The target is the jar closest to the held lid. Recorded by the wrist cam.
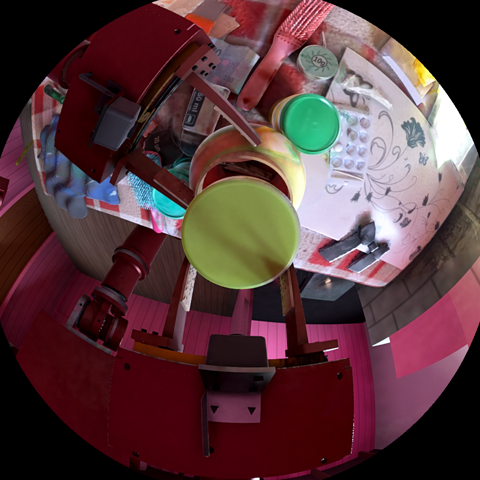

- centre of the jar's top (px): (242, 204)
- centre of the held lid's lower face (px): (241, 232)
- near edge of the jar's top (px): (250, 155)
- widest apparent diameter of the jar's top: 99 px
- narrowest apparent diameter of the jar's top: 86 px
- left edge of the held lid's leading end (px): (186, 225)
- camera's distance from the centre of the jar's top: 13.7 cm
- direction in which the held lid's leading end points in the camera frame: [0.01, -0.41, 0.91]
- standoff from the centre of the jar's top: 16.7 mm
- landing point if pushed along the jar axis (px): (242, 220)
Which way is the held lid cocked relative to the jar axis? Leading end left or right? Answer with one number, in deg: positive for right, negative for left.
-3
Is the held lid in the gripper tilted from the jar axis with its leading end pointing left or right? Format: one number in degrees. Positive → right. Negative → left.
-3
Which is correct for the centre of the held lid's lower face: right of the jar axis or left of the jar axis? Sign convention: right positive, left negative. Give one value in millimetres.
1.9
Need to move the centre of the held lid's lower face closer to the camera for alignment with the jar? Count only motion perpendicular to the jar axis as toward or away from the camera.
yes
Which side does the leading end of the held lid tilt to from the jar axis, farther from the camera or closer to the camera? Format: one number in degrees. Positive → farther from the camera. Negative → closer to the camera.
17
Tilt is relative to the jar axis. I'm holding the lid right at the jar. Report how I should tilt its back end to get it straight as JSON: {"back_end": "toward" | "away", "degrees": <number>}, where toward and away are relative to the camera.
{"back_end": "away", "degrees": 17}
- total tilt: 18°
